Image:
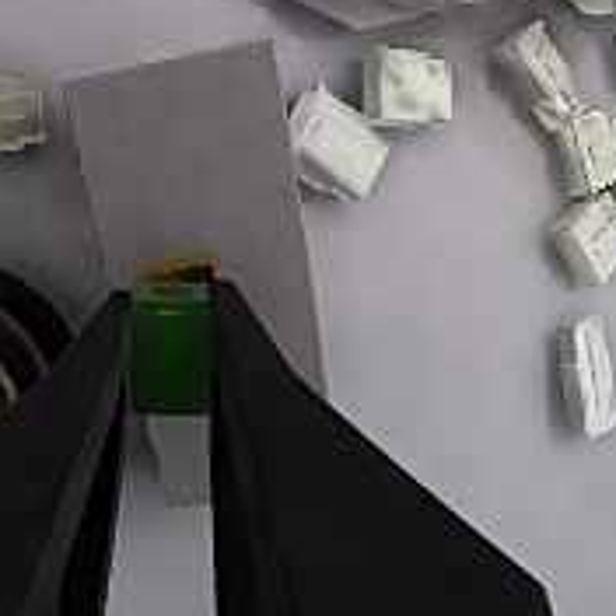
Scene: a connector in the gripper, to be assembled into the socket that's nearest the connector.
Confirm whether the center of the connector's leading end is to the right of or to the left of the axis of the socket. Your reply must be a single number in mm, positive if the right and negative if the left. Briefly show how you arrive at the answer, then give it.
Leading end at (170, 335), socket at (187, 322)
Gap along the axis ≈ 9.4 mm
Pushed straight in, it lands at (168, 311)
Its miss has a component of 17.6 px to the left
Scale that way ≈ 5.43 px/mm
Offset = 17.6 / 5.43 = 3.2 mm
Final answer: -3.2

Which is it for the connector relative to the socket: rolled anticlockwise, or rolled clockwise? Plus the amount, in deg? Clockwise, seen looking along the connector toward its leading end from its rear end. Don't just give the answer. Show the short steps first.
Across its leading end, its midline runs from (129, 335) to (211, 336)
Matched to the socket, that would run from (130, 342) to (210, 329)
So it's rolled about 11° clockwise
Final answer: Clockwise, 11°

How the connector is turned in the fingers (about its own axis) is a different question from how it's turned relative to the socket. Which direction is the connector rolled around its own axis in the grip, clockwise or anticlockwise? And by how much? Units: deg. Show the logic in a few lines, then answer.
Across its leading end, its midline runs from (129, 335) to (211, 336)
Square in the fingers, that would run from (129, 334) to (211, 336)
So it's rolled about 1° anticlockwise
Final answer: Anticlockwise, 1°

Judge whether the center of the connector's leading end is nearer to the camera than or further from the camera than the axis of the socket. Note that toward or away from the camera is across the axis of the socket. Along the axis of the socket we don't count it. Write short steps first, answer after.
Leading end at (170, 335), socket at (187, 322)
Gap along the axis ≈ 9.4 mm
Pushed straight in, it lands at (168, 311)
Its miss has a component of 12.5 px nearer to the camera
Scale that way ≈ 4.73 px/mm
Offset = 12.5 / 4.73 = 2.6 mm
Final answer: Nearer

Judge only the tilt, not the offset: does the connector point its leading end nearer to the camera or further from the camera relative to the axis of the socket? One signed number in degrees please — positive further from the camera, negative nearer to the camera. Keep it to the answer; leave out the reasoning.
1

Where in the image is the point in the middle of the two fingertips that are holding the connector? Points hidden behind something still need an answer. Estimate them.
(171, 313)

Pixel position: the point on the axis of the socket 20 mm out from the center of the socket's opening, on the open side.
(195, 379)

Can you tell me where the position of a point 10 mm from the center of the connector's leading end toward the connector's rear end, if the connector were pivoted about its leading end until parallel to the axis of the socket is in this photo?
(173, 365)

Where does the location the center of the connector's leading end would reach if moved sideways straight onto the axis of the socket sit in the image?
(190, 346)
